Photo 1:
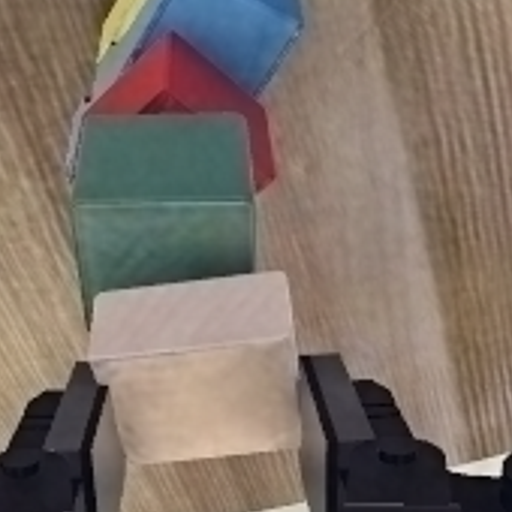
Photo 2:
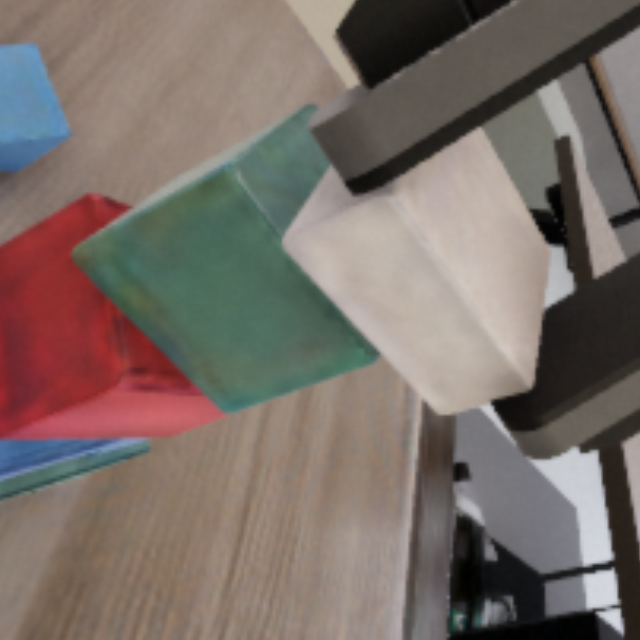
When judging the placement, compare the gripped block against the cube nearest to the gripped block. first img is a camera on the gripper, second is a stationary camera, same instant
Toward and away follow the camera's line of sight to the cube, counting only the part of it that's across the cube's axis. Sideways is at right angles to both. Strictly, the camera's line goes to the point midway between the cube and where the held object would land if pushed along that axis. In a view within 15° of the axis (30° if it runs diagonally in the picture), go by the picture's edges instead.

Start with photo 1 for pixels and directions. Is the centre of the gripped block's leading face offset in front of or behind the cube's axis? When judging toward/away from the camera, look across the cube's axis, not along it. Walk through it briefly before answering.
Photo 1: leading end at (202, 338), cube at (166, 273)
Photo 2: leading end at (398, 268), cube at (347, 226)
Let g be the gap along the axis, d the offset away from photo 1's camera, and s the offset to the right in photo 1
s ≈ 6.0 mm
In photo 1 it looks 10.8 mm out along the axis: 0.63 g + 0.78 d - 0.02 s = 10.8
In photo 2 it looks 3.4 mm out along the axis: 0.88 g - 0.47 d + 0.1 s = 3.4
Solving: g = 7.4 mm, d = 8.0 mm
Final answer: behind

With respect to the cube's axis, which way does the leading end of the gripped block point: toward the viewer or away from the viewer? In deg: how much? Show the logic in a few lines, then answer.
If it were straight, the gripped block would be seen about 43° from end-on
It's seen about 49° from end-on
Its rear end leans 49 - 43 = 6° away from the viewer, so its leading end points toward the viewer
Final answer: 6 deg toward

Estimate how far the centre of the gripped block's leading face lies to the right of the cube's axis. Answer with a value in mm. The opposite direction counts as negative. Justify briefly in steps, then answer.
Leading end at (202, 338), cube at (166, 273)
Gap along the axis ≈ 7.5 mm
Pushed straight on, it lands at (202, 309)
Its miss has a component of 35.3 px to the right
Scale that way ≈ 5.83 px/mm
Offset = 35.3 / 5.83 = 6.1 mm
Final answer: 6.1

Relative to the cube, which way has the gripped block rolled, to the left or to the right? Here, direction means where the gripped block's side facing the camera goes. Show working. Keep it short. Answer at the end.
Across its leading end, its midline runs from (113, 348) to (294, 327)
Matched to the cube, that would run from (111, 340) to (294, 335)
So it's rolled about 8° to the left
Final answer: left

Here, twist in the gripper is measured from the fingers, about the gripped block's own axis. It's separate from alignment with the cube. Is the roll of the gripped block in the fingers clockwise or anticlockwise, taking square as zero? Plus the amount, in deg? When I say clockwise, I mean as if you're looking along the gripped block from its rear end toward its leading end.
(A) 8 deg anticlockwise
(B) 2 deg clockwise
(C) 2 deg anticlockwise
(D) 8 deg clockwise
A
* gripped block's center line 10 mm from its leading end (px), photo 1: (203, 384)
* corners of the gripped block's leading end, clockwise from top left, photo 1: (92, 290), (285, 266), (302, 380), (132, 399)
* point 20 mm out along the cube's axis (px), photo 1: (165, 355)
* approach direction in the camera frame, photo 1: [-0.08, -0.57, 0.82]
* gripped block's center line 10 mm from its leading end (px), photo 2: (461, 244)
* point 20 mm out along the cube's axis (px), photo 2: (468, 169)
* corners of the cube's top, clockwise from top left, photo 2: (225, 164), (318, 96), (423, 265), (378, 367)
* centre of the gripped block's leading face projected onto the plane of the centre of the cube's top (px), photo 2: (353, 287)
